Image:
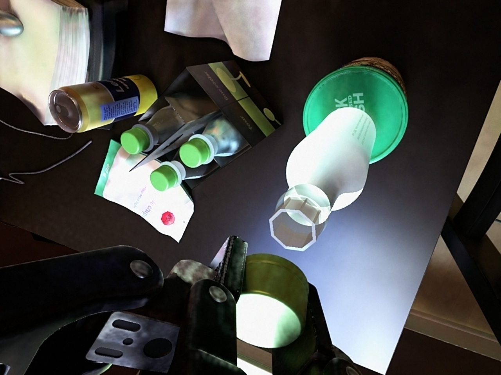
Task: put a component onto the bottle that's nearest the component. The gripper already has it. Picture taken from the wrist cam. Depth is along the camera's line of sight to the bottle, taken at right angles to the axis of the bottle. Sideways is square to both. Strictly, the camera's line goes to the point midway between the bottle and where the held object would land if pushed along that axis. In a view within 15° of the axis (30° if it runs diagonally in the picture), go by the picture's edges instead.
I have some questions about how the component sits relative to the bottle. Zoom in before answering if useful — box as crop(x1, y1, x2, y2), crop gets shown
crop(190, 170, 370, 350)
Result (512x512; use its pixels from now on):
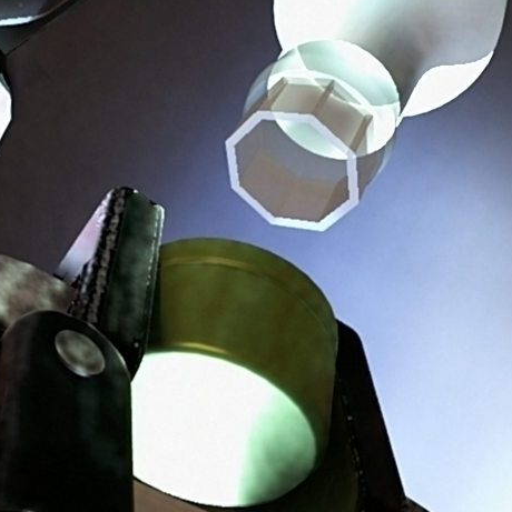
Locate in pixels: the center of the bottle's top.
[290, 171]
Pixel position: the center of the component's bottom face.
[225, 320]
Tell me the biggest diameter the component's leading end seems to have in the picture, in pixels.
225 px
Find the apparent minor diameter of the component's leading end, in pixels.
153 px
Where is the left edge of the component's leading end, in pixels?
[122, 277]
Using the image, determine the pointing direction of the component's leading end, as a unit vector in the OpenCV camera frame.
[0.22, -0.50, 0.84]
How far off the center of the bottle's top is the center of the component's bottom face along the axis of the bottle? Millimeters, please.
33.4 mm
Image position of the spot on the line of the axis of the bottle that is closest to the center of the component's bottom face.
[209, 313]
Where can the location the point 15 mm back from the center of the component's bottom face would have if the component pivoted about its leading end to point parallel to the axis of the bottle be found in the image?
[175, 411]
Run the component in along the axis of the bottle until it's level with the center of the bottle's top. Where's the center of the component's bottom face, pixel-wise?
[303, 177]
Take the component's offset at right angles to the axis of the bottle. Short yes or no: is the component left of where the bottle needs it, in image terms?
No
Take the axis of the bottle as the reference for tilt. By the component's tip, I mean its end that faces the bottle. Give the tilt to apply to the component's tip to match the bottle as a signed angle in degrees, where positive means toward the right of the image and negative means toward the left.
+12°
